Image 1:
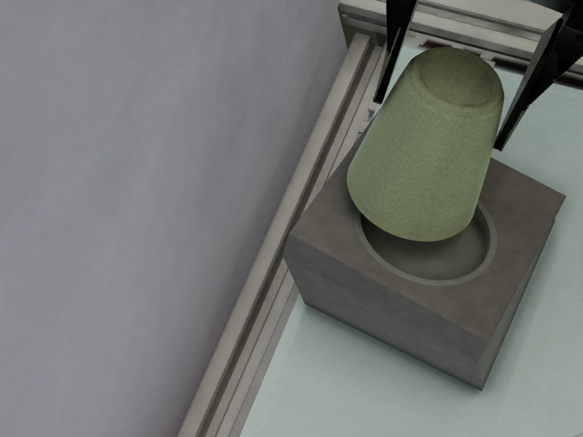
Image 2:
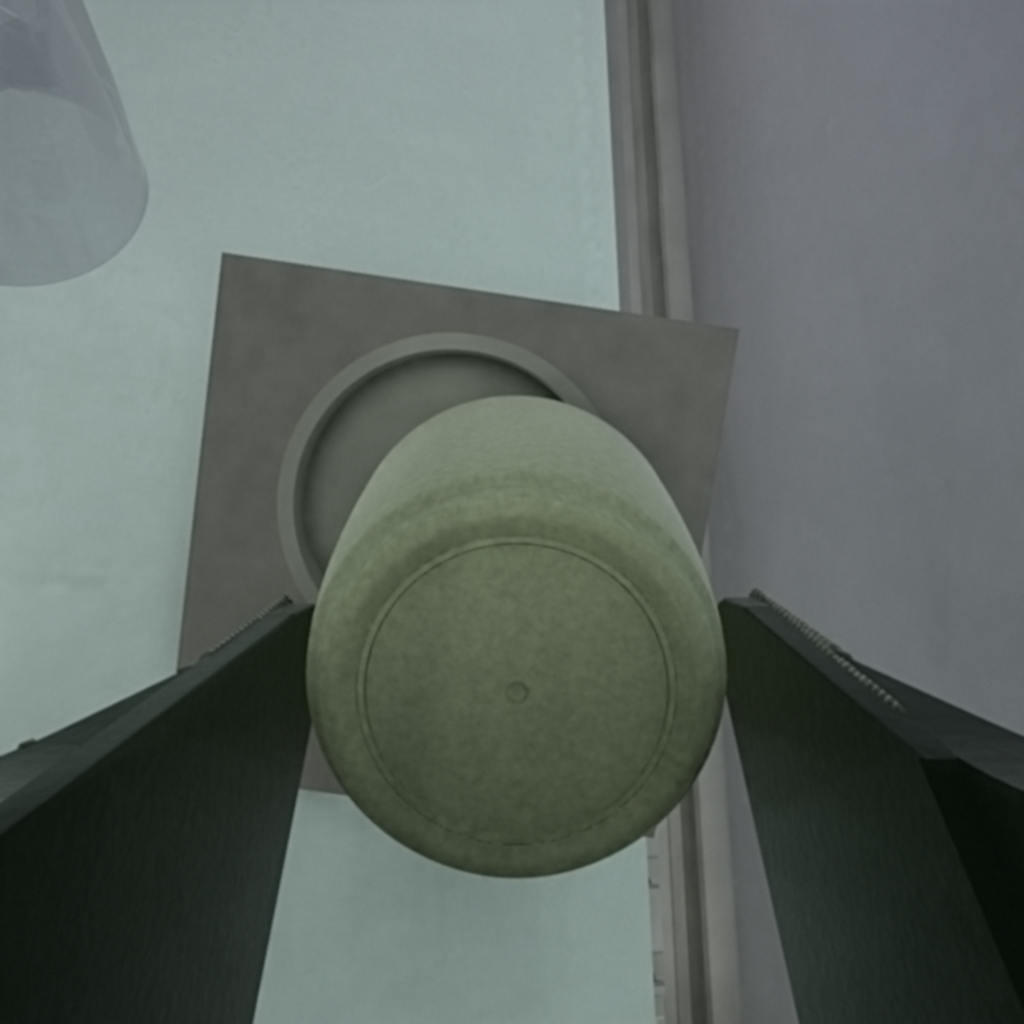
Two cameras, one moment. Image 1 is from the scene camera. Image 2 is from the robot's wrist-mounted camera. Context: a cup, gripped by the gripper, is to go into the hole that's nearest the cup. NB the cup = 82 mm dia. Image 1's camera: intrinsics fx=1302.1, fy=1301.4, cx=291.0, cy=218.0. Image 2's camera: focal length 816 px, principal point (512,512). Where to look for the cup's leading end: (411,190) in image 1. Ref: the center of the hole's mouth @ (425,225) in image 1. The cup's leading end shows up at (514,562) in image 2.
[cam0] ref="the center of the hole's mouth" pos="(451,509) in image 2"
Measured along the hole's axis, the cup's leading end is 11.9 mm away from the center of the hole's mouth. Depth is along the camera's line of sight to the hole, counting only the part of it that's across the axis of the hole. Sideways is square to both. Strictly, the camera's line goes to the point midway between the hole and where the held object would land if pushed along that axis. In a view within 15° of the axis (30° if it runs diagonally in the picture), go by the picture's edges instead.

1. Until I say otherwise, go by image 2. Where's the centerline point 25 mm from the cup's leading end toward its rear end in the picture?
(515,582)
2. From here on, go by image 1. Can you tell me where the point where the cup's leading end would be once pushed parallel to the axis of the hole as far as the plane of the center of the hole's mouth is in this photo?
(406,202)
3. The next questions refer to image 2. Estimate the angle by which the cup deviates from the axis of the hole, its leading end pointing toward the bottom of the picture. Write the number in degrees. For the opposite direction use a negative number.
-2
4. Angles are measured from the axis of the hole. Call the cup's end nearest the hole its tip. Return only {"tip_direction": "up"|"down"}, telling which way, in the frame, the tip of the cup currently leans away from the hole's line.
{"tip_direction": "up"}
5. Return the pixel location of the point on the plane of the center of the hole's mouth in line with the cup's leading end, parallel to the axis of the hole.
(514,555)
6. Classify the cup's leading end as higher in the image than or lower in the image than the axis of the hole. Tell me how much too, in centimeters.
Lower, 1.21 cm
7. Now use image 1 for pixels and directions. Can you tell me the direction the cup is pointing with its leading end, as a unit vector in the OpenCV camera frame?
[-0.20, 0.64, 0.74]
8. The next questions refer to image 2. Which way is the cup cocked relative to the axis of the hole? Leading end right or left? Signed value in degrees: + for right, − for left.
0
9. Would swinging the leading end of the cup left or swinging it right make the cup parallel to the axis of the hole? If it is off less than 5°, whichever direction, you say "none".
none
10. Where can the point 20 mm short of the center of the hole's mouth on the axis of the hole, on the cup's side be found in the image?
(445,517)
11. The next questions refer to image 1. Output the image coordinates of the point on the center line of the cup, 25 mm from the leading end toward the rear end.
(422,163)
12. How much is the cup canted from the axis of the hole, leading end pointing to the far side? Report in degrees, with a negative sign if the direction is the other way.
-2
